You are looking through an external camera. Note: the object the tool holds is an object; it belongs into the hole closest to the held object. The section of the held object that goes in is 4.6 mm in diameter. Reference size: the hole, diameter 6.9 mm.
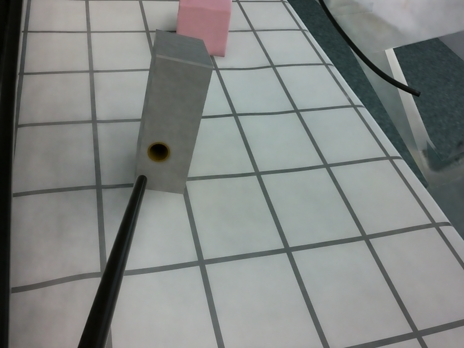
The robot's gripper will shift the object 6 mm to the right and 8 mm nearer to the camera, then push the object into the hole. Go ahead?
No. Swing the object's back end 7° to the right, pivoting on its leading end. Then make that move, and push it straight in.
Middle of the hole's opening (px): (158, 152)
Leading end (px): (142, 178)
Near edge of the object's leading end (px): (142, 173)
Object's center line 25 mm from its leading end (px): (130, 216)
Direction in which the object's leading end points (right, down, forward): [-0.03, -0.48, 0.87]
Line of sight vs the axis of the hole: 27°
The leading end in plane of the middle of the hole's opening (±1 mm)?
No
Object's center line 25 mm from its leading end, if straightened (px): (140, 217)
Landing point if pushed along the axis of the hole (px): (142, 170)
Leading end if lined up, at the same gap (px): (158, 159)
